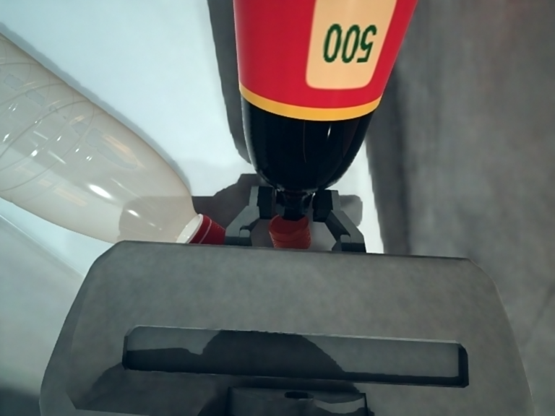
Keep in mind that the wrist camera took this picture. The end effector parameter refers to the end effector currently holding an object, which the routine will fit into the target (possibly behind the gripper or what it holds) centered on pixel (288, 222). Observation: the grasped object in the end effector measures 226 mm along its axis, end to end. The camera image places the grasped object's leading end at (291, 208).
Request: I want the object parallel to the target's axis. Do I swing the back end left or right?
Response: left
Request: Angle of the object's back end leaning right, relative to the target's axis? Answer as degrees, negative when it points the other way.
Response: 13
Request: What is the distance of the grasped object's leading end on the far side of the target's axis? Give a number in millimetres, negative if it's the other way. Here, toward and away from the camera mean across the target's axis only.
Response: 7.9
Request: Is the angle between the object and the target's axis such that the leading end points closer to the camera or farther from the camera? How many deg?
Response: 16 degrees farther
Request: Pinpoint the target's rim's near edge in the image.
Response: (290, 233)
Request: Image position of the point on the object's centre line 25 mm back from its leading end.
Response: (295, 183)
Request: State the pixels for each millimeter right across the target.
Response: 1.4
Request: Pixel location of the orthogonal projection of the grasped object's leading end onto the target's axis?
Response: (286, 215)
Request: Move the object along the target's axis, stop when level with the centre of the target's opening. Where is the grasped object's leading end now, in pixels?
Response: (292, 215)
